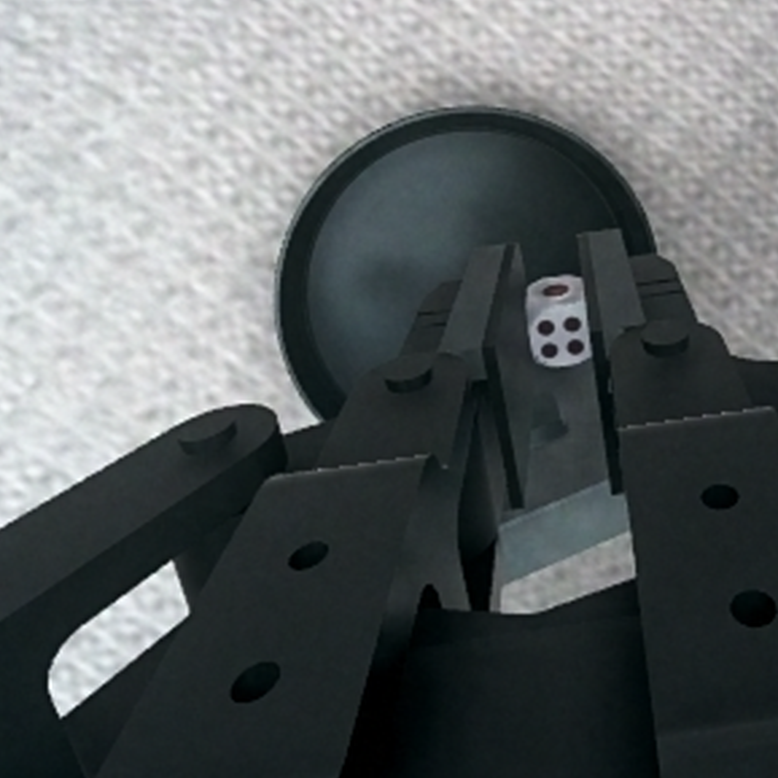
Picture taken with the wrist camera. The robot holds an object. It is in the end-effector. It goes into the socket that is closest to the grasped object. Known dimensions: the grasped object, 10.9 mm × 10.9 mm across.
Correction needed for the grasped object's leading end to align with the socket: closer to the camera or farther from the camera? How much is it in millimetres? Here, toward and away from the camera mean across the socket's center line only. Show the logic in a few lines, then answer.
Leading end at (564, 348), socket at (524, 424)
Gap along the axis ≈ 9.8 mm
Pushed straight in, it lands at (578, 395)
Its miss has a component of 8.6 px farther from the camera
Scale that way ≈ 3.71 px/mm
Offset = 8.6 / 3.71 = 2.3 mm
Answer: Closer, 2.3 mm

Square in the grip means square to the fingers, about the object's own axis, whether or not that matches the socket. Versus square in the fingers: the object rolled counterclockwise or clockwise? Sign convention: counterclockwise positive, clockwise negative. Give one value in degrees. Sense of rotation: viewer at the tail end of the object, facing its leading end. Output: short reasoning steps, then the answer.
Across its leading end, its midline runs from (531, 353) to (597, 344)
Square in the fingers, that would run from (531, 353) to (597, 344)
So it's rolled about 0°
Answer: 0

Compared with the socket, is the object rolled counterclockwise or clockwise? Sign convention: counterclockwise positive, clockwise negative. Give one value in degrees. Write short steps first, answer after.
Across its leading end, its midline runs from (531, 353) to (597, 344)
Matched to the socket, that would run from (532, 357) to (596, 340)
So it's rolled about 13° clockwise
Answer: -13

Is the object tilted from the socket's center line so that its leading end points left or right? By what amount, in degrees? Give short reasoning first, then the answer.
Leading end at (564, 348)
10 mm back along its center line: (556, 295)
If it were straight, that would be at (549, 298)
The difference has a component of 8.2 px right
At about 6.24 px/mm, that's 8.2 / 6.24 = 1.3 mm
Its tail end leans asin(1.3 / 10) = 7° that way, so its leading end points left
Answer: Left, 7°
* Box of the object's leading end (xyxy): [531, 327, 599, 372]
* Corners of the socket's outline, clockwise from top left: (482, 416), (552, 389), (570, 433), (494, 464)
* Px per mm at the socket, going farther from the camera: 3.8
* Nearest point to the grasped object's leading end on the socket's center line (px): (508, 377)
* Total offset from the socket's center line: 10.3 mm
